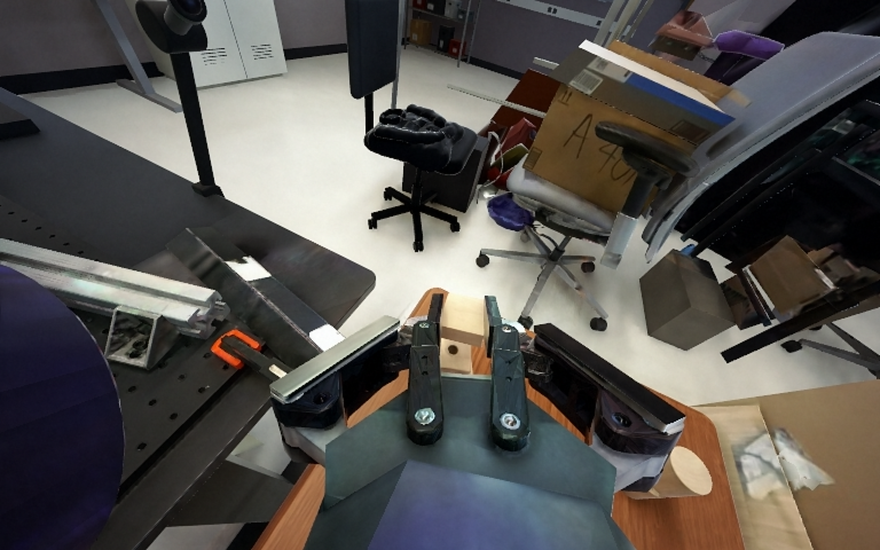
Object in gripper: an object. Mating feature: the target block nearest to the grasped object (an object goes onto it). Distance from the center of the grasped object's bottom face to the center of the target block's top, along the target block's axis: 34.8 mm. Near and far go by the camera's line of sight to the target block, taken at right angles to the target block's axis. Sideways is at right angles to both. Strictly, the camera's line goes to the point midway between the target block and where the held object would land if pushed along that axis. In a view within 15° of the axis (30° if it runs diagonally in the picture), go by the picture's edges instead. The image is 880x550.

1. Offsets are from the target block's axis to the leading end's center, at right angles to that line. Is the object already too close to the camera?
No
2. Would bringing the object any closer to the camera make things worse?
No
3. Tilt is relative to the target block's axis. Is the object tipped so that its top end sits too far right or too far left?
left
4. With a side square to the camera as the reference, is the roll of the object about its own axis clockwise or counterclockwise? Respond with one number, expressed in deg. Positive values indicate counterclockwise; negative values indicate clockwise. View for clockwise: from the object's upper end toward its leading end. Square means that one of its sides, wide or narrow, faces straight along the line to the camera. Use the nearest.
-9
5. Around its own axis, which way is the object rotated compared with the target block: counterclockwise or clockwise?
Clockwise
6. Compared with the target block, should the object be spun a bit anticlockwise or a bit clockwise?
anticlockwise
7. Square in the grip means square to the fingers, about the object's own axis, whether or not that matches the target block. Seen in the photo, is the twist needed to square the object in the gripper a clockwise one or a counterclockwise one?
It's a counterclockwise twist.
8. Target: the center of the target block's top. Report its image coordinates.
[453, 349]
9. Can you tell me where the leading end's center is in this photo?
[463, 325]
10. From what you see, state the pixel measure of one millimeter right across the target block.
1.3
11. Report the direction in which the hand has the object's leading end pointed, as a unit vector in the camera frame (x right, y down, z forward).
[0.02, 0.72, 0.70]
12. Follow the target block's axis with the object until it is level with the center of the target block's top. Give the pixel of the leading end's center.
[453, 348]
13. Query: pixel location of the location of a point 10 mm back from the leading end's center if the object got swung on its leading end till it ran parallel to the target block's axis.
[467, 317]
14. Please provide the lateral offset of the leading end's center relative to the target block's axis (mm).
1.6
